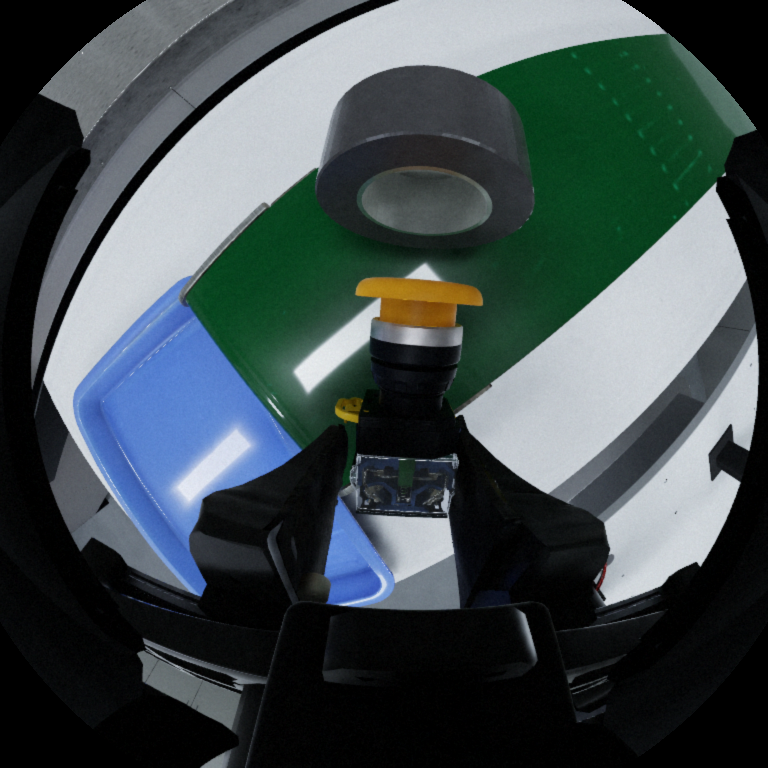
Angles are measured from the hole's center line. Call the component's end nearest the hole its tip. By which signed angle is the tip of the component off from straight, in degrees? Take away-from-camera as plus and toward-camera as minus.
-15.3°
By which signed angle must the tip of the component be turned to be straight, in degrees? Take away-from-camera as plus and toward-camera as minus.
+15.3°
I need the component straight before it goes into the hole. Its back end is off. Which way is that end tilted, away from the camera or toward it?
Away from the camera.
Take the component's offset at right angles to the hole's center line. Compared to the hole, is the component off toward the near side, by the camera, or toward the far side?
Toward the far side, 3.6 mm.
